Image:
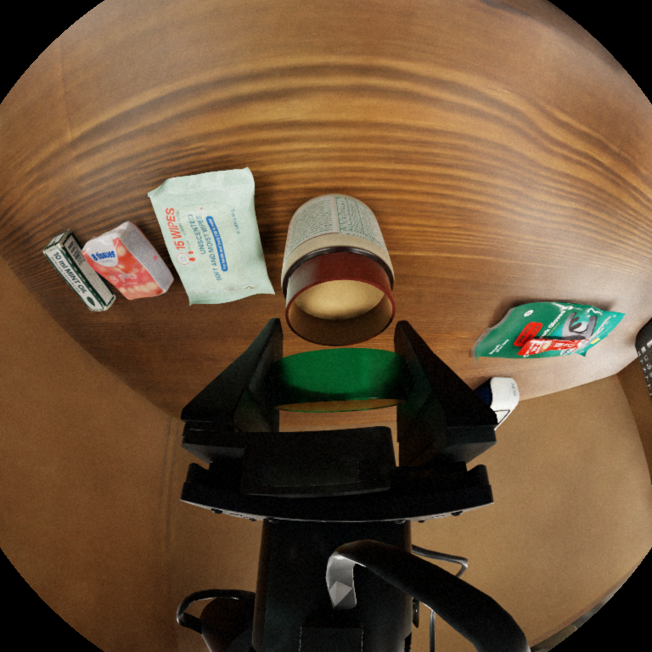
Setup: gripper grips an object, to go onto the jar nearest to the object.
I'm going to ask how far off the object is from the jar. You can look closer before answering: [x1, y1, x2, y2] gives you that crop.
[200, 220, 450, 470]
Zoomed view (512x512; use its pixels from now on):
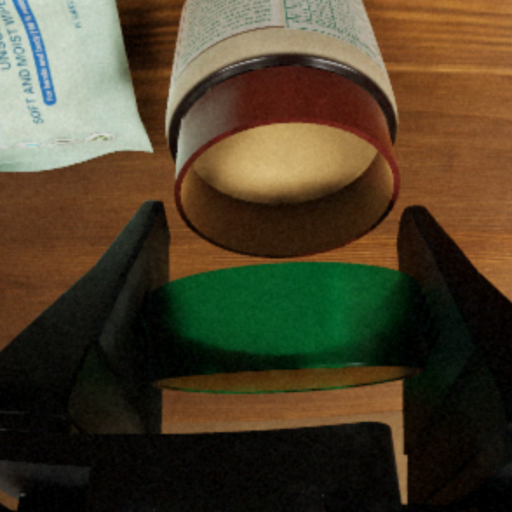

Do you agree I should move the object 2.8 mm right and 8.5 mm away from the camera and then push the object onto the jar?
Not yet. That move goes the wrong way. Swing the object's rear end 14° towards the camera, pivoting on its leading end. Move the object 2.8 mm right and 8.5 mm towards the camera. Then slide it straight on.

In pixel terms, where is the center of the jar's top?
x=288, y=199

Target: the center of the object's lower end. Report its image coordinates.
x=284, y=301

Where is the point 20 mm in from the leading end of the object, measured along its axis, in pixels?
x=288, y=381

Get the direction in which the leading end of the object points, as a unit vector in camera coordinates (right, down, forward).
[-0.03, -0.93, 0.38]

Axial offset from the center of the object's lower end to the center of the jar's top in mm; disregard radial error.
25.3 mm

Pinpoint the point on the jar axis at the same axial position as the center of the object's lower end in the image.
x=295, y=284

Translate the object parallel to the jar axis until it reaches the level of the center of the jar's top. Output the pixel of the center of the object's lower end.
x=279, y=219

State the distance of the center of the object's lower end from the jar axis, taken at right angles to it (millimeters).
9.0 mm
